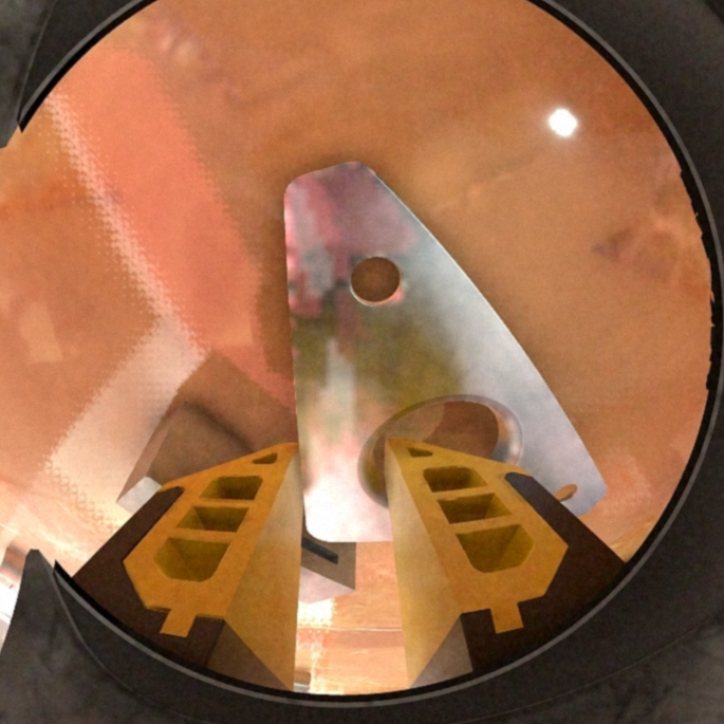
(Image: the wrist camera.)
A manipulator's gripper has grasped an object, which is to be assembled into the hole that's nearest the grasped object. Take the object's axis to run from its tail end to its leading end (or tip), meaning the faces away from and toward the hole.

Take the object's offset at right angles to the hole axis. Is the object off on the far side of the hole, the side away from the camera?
No

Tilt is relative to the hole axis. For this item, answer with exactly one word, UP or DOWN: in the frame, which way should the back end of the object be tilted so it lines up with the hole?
DOWN
